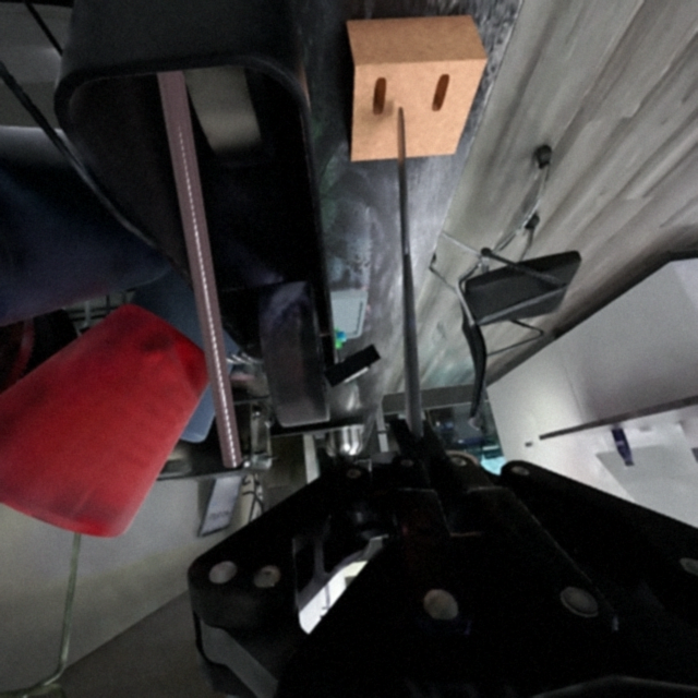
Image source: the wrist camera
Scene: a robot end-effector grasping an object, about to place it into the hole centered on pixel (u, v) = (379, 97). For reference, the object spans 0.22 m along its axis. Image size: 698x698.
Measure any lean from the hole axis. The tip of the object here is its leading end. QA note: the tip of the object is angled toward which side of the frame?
Right
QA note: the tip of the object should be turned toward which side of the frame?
Left
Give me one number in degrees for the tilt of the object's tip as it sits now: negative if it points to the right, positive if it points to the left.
-8°
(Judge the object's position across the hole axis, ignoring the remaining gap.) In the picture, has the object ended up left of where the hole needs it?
No
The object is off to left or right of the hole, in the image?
Right
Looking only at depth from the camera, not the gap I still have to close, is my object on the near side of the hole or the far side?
It's on the far side.
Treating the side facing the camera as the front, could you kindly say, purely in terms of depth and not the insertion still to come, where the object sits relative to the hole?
Behind it
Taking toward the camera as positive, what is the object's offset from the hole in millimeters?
-8.6 mm
